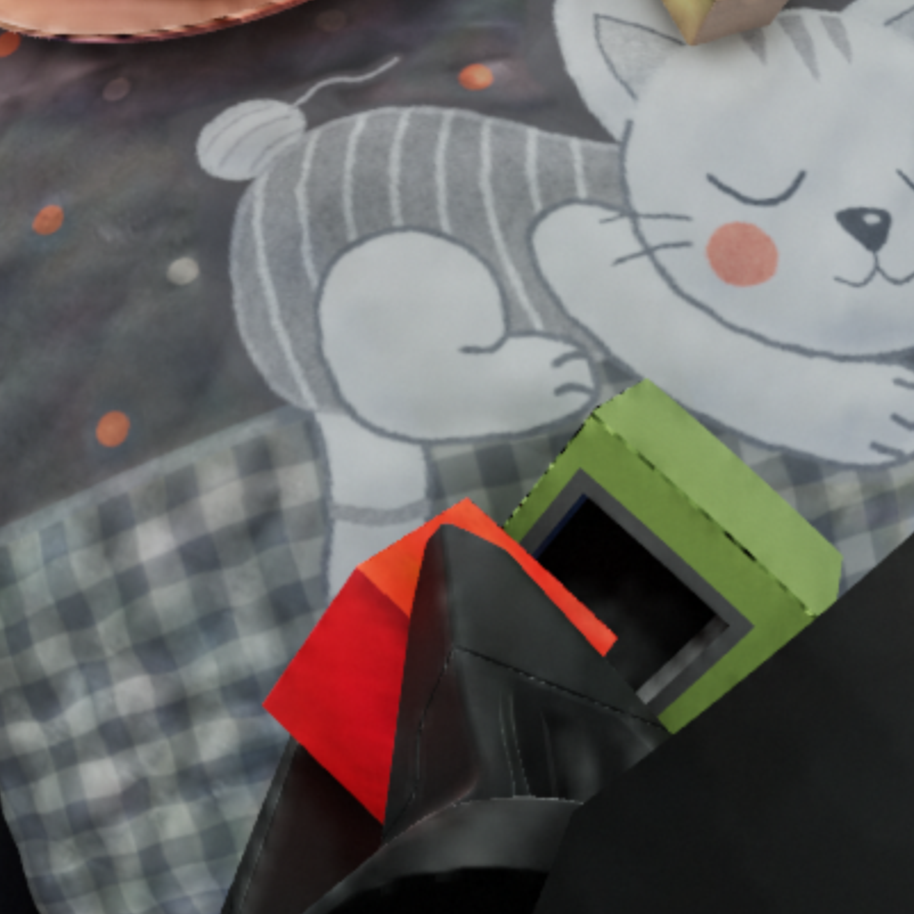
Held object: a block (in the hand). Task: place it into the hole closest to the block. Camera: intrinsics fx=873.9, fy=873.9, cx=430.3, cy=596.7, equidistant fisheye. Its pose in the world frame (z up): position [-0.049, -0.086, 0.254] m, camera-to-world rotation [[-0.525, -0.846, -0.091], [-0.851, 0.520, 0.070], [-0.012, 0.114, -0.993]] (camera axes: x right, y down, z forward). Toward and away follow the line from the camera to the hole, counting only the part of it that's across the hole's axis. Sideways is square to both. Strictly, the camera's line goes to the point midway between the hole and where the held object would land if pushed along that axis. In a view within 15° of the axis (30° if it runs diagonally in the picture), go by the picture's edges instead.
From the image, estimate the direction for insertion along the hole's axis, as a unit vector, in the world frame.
[0.00, -0.53, -0.85]
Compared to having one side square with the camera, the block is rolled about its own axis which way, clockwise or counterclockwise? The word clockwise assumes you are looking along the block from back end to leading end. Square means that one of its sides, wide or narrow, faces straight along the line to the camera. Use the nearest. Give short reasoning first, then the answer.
Across its leading end, its midline runs from (417, 563) to (557, 696)
Square to the camera, that would run from (420, 559) to (552, 700)
So it's rolled about 4° counterclockwise
So: Counterclockwise
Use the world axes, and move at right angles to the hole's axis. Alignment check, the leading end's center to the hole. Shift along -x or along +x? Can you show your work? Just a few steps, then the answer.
Move right ≈ 12.7 mm, along [-0.94, -0.29, 0.19]
Move farther from the camera ≈ -1.8 mm, along [-0.35, 0.79, -0.50]
x: 12.7 × -0.94 + -1.8 × -0.35 = -11.3 mm
So: -x
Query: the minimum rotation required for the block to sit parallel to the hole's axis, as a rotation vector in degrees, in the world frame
[0, -1, 0]
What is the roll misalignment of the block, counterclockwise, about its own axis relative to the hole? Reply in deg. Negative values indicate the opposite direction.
-1
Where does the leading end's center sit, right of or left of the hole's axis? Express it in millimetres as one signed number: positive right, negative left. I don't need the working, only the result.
-12.7
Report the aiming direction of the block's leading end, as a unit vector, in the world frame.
[-0.01, -0.54, -0.84]
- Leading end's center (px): (486, 629)
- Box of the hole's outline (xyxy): [479, 492, 729, 737]
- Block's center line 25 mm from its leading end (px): (406, 705)
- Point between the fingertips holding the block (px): (404, 626)
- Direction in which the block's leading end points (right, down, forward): [0.47, -0.37, 0.80]
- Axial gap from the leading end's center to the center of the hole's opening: 21.4 mm
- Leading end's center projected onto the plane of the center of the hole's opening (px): (537, 579)
